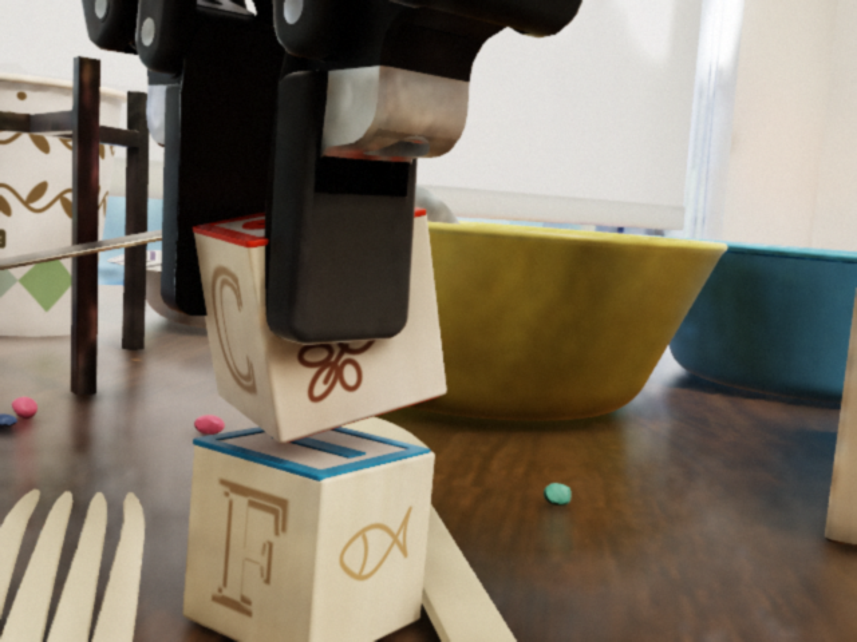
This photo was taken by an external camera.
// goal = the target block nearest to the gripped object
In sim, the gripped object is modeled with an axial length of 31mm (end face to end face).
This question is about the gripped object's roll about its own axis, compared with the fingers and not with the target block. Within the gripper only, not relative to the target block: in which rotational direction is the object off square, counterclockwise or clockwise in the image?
Clockwise
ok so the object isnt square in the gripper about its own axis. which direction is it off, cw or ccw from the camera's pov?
cw
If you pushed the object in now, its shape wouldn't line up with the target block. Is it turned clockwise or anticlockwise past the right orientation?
It's turned clockwise past it.
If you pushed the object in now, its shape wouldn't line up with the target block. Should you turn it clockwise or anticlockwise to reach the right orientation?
Turn it anticlockwise.
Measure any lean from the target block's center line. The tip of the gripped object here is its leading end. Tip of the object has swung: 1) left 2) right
2
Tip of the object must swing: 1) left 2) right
1
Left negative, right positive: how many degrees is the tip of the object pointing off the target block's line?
11°
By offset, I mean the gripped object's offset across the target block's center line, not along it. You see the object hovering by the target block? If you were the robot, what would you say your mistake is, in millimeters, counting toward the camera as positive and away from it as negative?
-2 mm
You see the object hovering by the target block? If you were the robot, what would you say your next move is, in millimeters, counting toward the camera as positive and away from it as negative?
+2 mm
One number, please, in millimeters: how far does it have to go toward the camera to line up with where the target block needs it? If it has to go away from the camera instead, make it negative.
+2 mm
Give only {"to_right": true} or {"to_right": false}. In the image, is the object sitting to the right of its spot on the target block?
{"to_right": true}
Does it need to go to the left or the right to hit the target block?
left
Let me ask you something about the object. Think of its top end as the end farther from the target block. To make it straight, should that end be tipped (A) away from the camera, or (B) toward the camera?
A
